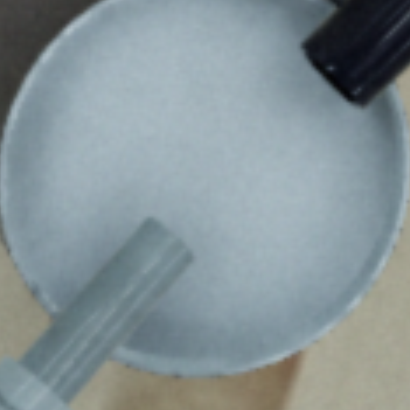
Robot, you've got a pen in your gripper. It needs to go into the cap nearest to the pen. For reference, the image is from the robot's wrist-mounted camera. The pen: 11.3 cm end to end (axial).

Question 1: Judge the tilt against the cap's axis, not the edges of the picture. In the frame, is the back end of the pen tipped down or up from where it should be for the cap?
down
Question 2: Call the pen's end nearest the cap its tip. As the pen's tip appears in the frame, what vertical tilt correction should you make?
Tip tilted down
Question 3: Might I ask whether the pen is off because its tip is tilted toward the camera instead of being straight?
No
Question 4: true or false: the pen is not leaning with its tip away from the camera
false
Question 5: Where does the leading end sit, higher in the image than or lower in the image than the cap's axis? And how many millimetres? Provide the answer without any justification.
Lower, 0.1 mm
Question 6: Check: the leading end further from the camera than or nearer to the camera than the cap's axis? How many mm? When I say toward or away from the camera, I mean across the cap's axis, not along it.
Can't tell exactly from this view: probably between 20.0 mm nearer and 4.0 mm further. A closer look or another angle would help.
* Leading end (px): (169, 239)
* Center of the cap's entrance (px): (330, 79)
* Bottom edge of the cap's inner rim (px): (356, 105)
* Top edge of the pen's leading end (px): (145, 217)
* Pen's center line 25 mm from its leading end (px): (48, 376)
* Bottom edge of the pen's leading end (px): (194, 260)
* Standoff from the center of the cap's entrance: 31.4 mm
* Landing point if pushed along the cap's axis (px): (331, 79)
